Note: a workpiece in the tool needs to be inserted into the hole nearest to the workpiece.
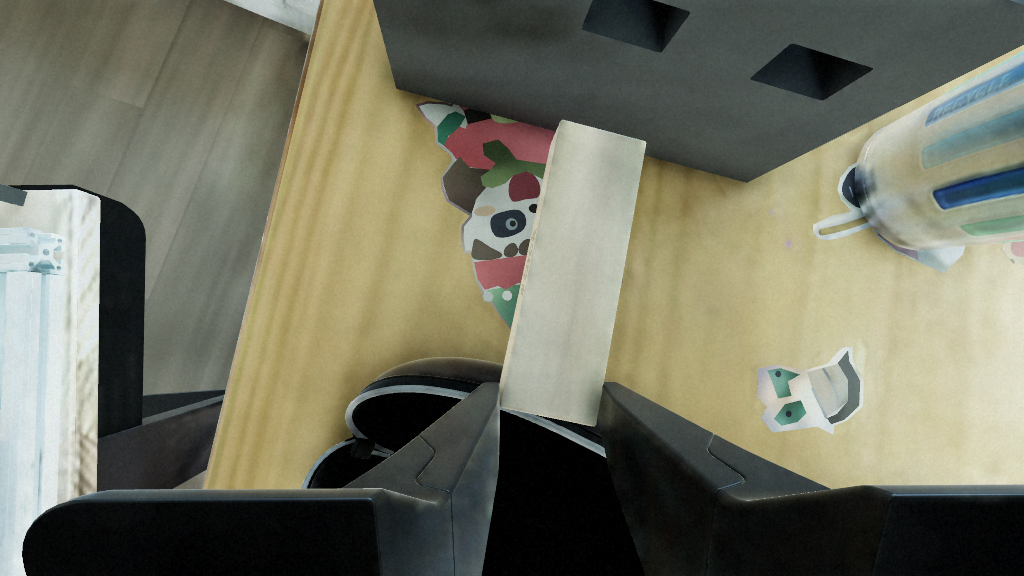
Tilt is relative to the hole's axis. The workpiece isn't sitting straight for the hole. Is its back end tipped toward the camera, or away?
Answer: Toward

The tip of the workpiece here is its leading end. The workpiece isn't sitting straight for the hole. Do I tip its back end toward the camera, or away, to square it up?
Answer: Away

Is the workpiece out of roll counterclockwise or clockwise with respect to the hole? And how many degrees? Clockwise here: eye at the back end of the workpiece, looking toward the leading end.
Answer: 1° counterclockwise

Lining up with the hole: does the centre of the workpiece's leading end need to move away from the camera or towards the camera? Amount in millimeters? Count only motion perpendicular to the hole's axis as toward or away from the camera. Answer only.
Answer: 6 mm away

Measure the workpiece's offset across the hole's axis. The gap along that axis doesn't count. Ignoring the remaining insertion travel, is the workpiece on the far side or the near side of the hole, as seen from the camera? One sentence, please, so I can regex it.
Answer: It is on the near side.

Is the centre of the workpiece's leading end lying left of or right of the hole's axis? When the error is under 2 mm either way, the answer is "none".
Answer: left

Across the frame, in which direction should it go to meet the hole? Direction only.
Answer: right
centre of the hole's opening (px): [632, 21]
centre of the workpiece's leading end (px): [596, 142]
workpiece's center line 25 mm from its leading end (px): [579, 226]
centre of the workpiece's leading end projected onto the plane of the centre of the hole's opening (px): [623, 4]
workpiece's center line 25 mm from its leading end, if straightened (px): [579, 227]
